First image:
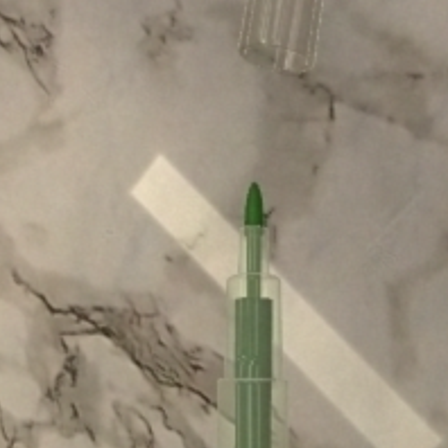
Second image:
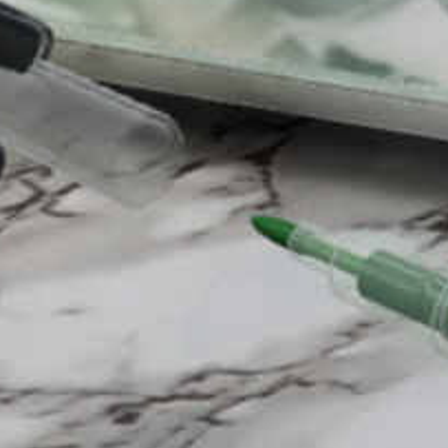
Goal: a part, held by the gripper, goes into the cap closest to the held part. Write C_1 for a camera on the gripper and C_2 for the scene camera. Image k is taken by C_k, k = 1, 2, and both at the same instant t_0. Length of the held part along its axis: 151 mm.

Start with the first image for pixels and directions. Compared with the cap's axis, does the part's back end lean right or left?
Right
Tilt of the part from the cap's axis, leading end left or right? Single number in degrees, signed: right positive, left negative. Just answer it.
-8
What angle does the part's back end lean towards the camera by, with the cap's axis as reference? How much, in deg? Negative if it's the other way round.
-1
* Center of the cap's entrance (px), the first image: [275, 58]
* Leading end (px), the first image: [254, 181]
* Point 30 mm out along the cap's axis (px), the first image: [242, 278]
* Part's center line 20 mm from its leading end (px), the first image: [253, 328]
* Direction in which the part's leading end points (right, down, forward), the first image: [0.01, -1.00, -0.05]
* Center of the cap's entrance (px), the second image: [146, 161]
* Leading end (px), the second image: [250, 218]
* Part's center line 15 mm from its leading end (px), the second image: [365, 270]
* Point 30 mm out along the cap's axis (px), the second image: [343, 259]
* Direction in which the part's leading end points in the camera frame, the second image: [-0.76, -0.33, 0.56]
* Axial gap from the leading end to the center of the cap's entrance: 16.7 mm
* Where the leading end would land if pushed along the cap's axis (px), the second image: [142, 165]
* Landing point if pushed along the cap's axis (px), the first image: [273, 59]
